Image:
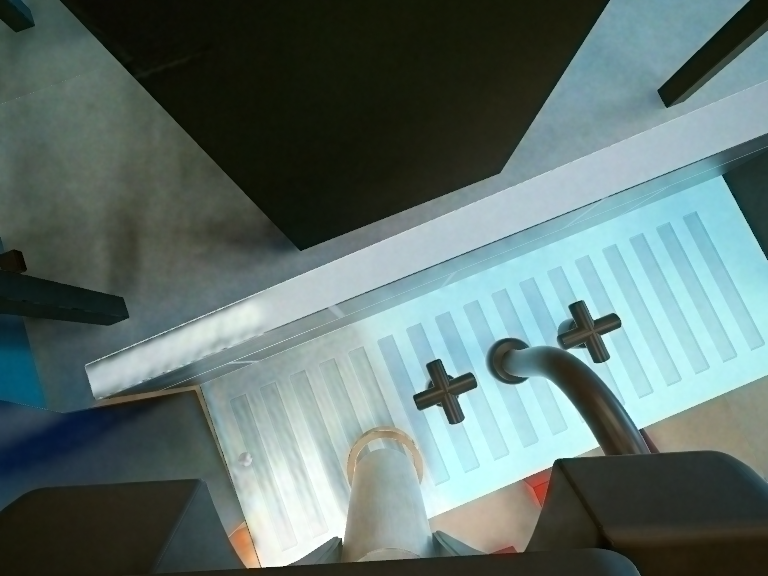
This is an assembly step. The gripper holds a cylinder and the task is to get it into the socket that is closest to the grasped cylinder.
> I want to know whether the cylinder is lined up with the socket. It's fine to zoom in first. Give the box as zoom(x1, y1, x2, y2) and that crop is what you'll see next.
zoom(290, 326, 540, 576)
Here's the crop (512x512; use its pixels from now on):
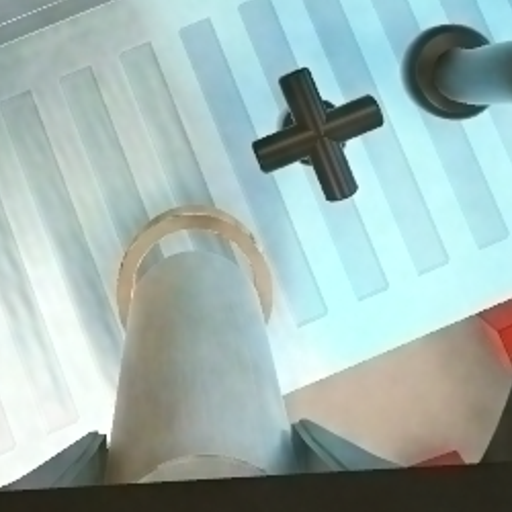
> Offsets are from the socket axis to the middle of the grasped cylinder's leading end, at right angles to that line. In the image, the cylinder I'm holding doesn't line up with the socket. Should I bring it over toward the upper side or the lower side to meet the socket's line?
lower
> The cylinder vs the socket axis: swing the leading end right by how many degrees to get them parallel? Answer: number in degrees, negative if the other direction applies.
1
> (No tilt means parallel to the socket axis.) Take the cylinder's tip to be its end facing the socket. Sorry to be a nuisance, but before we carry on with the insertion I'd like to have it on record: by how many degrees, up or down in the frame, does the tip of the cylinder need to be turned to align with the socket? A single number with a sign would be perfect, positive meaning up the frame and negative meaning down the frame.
-6°
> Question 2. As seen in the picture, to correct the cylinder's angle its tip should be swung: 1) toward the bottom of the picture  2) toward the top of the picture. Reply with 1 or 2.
1
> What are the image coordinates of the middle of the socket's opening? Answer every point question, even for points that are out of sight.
(194, 294)
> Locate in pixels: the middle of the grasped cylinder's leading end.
(195, 317)
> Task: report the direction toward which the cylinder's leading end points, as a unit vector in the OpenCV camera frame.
[-0.01, 0.05, 1.00]
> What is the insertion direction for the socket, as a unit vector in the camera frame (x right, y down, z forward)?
[0.00, 0.15, 0.99]
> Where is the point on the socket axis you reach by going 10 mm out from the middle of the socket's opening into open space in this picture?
(194, 304)
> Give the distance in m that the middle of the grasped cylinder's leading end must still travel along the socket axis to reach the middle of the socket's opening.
Hard to tell from nearly end-on: probably 0.0280 to 0.0550 m. A side view would help.
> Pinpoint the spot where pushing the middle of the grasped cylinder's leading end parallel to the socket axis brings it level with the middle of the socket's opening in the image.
(194, 280)
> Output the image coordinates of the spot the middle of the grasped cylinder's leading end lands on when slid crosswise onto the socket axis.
(195, 334)
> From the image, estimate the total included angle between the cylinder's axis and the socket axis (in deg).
6°
